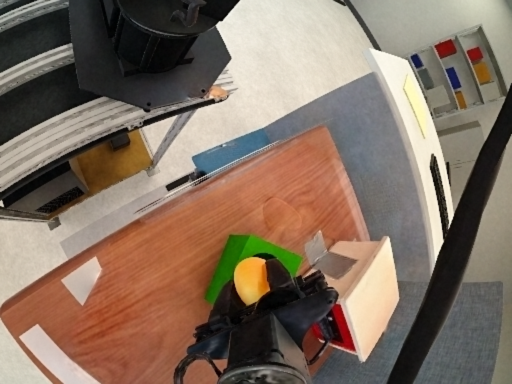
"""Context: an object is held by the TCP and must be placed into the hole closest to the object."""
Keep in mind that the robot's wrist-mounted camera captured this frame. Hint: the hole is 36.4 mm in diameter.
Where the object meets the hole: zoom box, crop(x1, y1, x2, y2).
crop(190, 220, 310, 340)
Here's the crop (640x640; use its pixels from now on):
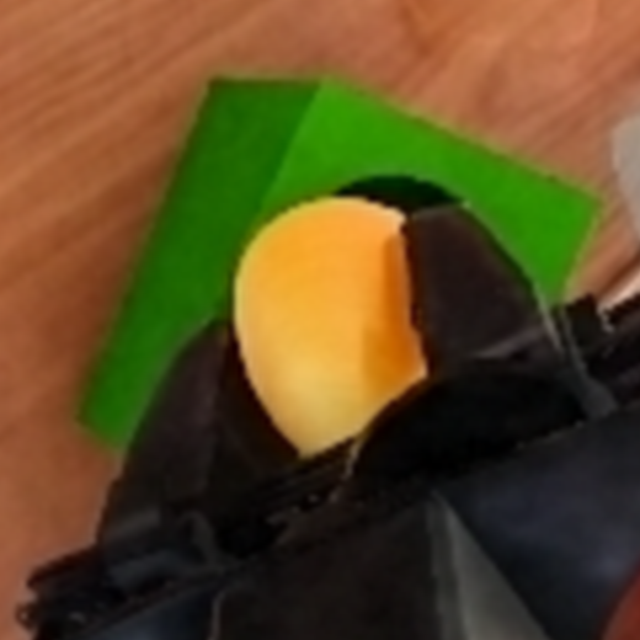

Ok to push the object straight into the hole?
No. Tilt the object's tail end 19.1° up in the image, pivoting on its leading end. Move the object 9.3 mm right and 1.8 mm up in the image. Then guide it straight in.
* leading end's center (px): (341, 294)
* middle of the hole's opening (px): (393, 277)
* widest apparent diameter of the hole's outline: 209 px
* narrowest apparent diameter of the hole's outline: 203 px
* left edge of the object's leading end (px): (235, 291)
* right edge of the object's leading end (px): (447, 294)
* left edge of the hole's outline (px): (288, 277)
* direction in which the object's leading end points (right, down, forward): [0.00, -0.06, 1.00]
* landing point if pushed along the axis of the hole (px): (340, 287)
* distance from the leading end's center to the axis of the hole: 9.5 mm
